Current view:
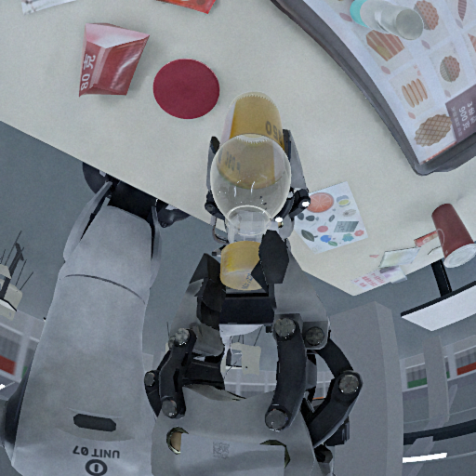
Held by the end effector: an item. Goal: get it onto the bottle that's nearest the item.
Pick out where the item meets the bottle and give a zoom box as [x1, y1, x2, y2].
[190, 190, 300, 300]
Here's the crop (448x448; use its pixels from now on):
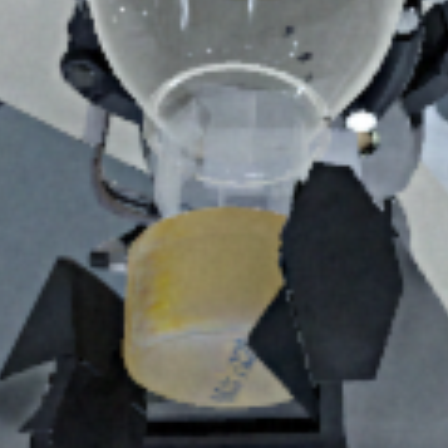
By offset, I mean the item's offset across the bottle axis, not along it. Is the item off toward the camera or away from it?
toward
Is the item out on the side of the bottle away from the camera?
No
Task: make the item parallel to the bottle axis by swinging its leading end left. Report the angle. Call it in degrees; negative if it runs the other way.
-1
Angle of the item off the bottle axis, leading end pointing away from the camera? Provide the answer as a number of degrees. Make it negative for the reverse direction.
-1
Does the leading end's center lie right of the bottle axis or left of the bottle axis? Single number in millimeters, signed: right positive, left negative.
0
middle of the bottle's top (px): (232,212)
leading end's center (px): (231,260)
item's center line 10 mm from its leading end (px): (230,324)
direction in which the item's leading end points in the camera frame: [0.03, -0.83, 0.55]
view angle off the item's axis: 60 degrees
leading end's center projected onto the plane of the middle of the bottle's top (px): (234,196)
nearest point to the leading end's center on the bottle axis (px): (230,275)
